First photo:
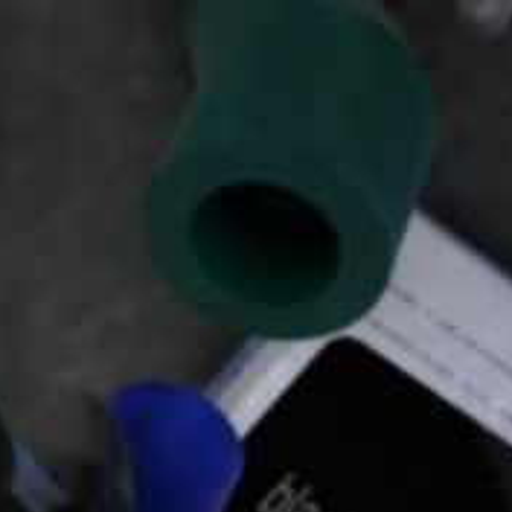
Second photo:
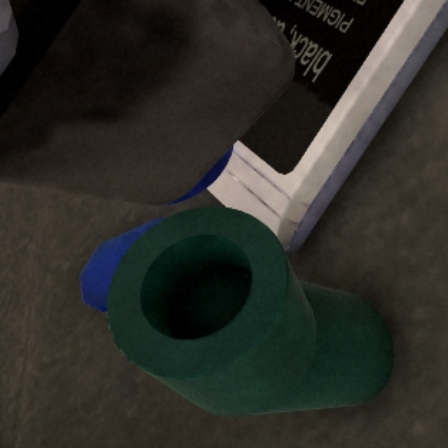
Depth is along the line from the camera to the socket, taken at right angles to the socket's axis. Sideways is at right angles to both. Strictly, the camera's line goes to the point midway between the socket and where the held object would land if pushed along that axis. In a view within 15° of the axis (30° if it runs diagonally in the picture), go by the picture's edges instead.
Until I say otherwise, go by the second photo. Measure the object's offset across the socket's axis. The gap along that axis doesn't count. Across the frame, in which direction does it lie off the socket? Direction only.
right
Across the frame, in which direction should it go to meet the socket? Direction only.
left
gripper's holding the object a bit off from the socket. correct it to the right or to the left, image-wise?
to the left
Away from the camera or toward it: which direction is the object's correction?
Toward the camera.
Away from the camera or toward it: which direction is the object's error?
Away from the camera.
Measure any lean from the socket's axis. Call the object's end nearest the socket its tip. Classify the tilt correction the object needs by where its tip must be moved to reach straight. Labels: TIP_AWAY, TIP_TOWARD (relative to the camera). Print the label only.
TIP_TOWARD
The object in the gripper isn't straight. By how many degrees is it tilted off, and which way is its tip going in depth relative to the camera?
6.3°, tip away from the camera
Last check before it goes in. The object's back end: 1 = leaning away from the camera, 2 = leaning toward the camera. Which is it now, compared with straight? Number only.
2
